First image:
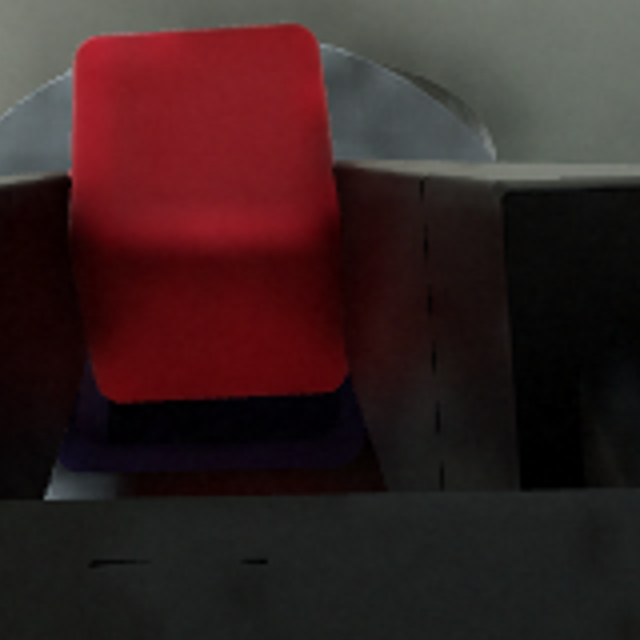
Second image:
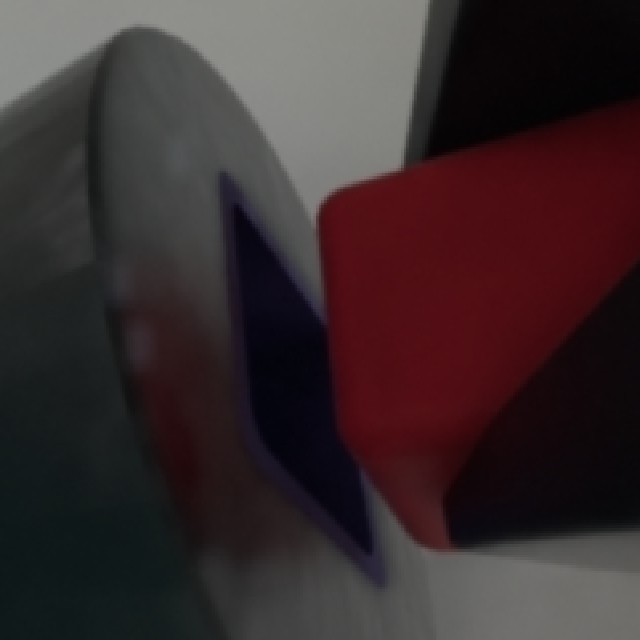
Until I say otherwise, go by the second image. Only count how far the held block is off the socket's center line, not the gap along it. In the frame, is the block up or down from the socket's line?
It's down from the line in the frame.
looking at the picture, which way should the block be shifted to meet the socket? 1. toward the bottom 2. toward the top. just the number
2
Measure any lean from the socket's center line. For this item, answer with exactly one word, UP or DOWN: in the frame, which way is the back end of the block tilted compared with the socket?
DOWN
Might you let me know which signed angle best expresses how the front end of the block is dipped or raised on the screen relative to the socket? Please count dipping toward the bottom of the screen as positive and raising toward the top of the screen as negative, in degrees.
-5°
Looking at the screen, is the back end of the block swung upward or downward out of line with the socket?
downward
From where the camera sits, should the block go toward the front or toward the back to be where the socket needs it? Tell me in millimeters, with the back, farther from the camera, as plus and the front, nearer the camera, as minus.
+1.4 mm
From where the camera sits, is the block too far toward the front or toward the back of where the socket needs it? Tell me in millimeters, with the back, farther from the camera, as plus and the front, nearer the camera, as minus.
-1.4 mm
